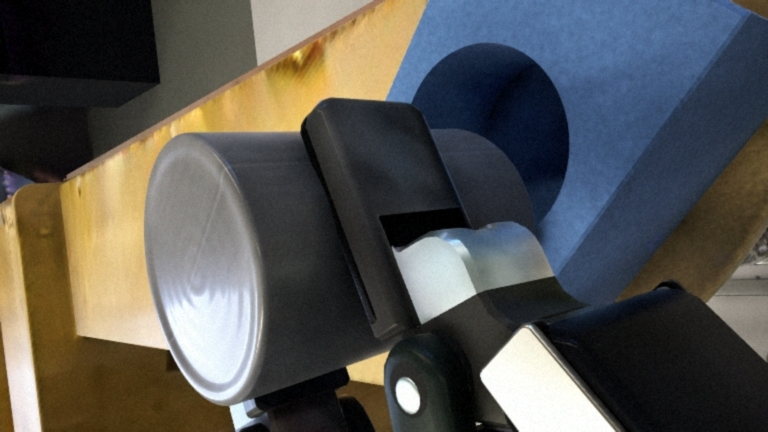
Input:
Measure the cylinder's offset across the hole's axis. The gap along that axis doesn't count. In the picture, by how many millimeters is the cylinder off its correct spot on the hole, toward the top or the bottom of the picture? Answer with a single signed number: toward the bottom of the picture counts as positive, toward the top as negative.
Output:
+17.0 mm
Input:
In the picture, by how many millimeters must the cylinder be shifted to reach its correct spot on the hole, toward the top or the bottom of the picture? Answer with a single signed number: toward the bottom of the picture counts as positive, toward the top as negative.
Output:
-17.0 mm
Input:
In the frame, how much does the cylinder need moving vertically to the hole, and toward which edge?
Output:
17.0 mm, toward the top edge
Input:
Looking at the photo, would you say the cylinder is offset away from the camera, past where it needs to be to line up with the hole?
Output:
Yes
